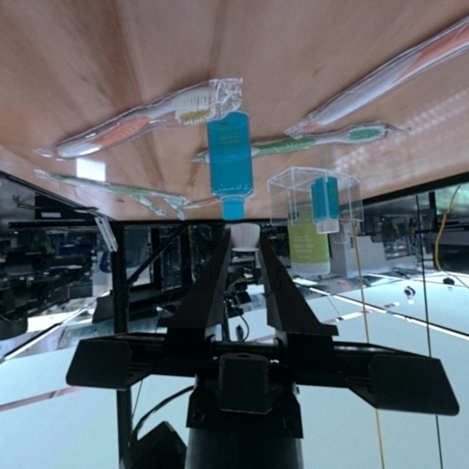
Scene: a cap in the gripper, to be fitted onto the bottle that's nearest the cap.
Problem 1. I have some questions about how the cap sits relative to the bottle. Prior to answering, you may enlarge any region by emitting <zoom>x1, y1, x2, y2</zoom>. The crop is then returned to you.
<zoom>200, 190, 300, 290</zoom>
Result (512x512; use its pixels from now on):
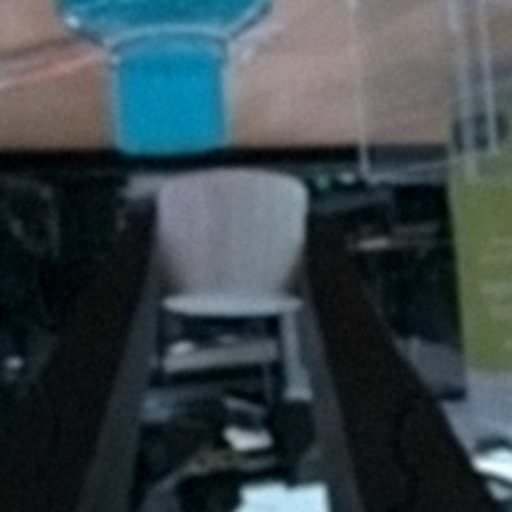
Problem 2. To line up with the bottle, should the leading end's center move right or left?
left
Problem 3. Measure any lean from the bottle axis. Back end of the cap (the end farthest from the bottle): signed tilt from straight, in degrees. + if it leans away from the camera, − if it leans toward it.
-9°
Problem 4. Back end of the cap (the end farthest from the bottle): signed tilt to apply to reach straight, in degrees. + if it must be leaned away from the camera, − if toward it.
9°
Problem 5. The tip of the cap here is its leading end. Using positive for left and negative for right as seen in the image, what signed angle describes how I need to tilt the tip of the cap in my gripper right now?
4°
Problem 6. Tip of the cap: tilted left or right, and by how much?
Right by 4°
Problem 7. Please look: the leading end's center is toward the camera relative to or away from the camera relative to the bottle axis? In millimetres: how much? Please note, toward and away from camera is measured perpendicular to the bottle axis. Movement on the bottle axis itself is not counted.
Hard to tell from this view: somewhere between 8 mm toward and 3 mm away. I'd look again from closer, or from another side.
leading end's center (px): [231, 191]
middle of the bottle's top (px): [173, 144]
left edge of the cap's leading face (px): [159, 191]
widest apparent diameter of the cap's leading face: 145 px
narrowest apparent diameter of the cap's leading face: 38 px
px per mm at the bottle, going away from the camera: 1.0
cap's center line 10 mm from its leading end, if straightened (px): [235, 253]
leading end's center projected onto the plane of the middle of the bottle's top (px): [228, 138]
